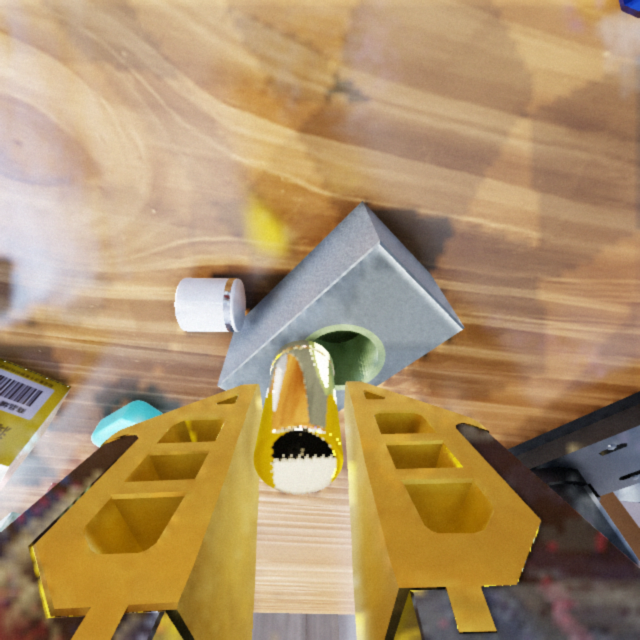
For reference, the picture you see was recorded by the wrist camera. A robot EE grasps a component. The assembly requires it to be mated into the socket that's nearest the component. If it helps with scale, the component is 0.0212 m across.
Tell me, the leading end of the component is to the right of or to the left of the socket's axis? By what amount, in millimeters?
13.5 mm left

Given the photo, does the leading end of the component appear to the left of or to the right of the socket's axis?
left

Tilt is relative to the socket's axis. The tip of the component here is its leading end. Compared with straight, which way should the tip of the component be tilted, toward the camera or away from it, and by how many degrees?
Toward the camera, 13°

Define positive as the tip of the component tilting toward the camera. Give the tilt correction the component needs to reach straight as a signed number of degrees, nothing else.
13

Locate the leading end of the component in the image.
(302, 368)

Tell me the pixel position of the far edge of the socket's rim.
(340, 385)

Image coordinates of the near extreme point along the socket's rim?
(341, 330)

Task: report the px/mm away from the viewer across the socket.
2.1

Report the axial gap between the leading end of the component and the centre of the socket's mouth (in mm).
4.3

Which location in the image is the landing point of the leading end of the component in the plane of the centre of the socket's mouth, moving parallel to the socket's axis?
(302, 359)

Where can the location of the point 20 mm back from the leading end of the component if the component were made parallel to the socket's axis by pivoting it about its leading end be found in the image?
(301, 416)

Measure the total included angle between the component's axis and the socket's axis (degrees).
13
